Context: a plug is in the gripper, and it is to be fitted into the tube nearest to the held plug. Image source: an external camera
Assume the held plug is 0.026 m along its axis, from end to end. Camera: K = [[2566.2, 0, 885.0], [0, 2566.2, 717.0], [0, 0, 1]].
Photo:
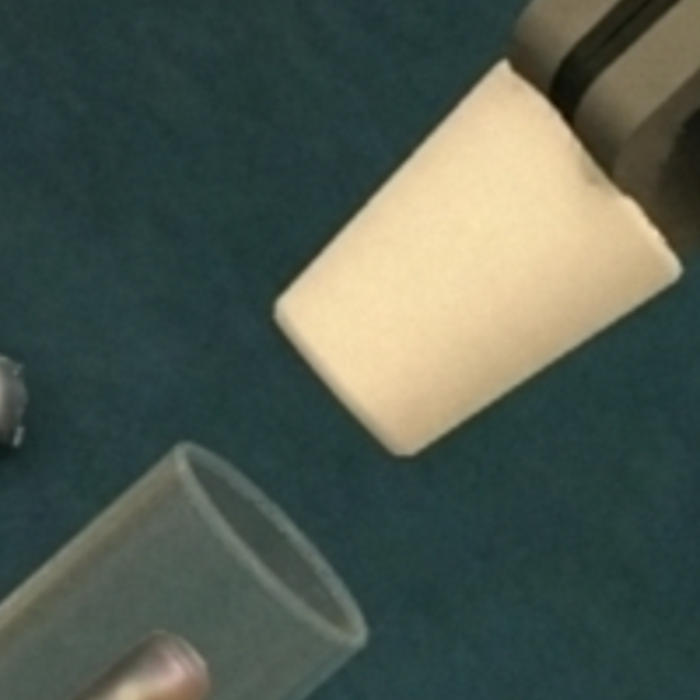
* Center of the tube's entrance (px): [276, 542]
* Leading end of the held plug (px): [337, 385]
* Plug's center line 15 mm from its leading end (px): [486, 259]
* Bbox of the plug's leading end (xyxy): [268, 307, 404, 461]
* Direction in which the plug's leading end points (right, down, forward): [-0.76, 0.65, 0.00]
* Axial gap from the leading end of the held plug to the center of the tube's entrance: 12 mm
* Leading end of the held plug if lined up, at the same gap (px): [391, 438]
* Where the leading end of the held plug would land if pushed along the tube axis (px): [220, 490]
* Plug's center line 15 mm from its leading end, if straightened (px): [481, 254]
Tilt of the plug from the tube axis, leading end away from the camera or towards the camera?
Towards
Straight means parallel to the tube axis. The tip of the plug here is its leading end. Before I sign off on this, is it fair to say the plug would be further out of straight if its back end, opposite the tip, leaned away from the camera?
Yes
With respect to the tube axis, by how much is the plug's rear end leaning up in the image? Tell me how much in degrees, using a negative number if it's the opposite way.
-2
